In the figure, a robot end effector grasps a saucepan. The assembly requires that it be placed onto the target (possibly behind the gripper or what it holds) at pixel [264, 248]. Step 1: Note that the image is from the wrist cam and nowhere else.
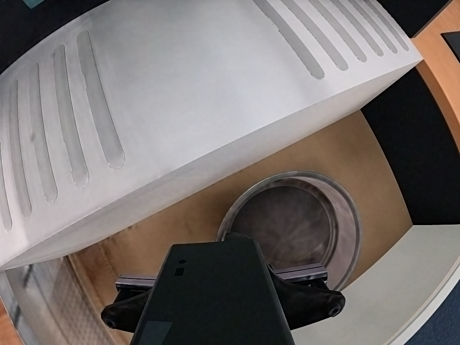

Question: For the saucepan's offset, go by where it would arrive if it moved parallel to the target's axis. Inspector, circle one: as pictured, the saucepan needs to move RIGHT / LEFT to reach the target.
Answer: Left

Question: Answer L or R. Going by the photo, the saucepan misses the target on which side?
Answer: R

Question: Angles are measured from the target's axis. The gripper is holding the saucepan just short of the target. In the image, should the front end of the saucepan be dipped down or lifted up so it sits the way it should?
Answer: down

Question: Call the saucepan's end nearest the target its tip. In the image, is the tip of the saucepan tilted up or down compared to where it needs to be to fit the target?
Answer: up

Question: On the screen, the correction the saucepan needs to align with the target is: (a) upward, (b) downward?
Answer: (b) downward

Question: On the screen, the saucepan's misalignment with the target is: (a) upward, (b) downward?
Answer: (a) upward
